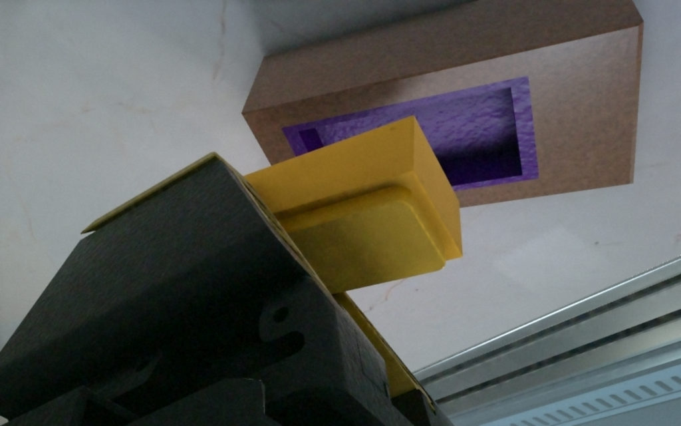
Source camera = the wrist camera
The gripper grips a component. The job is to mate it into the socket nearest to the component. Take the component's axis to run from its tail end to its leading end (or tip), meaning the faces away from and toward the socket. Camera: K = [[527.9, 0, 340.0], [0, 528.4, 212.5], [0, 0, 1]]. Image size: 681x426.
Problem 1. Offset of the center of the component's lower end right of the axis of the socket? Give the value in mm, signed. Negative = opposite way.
-23.3

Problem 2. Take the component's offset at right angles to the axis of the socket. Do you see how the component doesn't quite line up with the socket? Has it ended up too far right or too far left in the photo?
It's ended up too far left.

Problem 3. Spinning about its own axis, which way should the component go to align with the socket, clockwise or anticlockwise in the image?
It should go clockwise.

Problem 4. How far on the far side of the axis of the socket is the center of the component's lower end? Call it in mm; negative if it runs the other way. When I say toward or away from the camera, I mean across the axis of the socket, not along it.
-11.1

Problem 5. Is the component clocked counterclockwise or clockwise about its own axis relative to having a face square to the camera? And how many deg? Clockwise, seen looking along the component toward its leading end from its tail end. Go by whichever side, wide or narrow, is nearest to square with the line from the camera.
35.9° counterclockwise

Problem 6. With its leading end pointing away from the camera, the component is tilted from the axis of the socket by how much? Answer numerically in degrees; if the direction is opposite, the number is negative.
0.0
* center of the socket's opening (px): [411, 153]
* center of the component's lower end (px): [328, 195]
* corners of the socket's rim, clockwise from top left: [297, 131], [511, 87], [522, 175], [334, 204]
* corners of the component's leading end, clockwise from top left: [204, 189], [413, 114], [459, 201], [267, 254]
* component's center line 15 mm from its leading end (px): [322, 236]
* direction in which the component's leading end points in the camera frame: [0.10, -0.73, 0.67]
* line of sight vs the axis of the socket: 40.8°
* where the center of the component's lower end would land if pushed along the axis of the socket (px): [343, 119]
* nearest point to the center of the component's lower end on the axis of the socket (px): [407, 230]
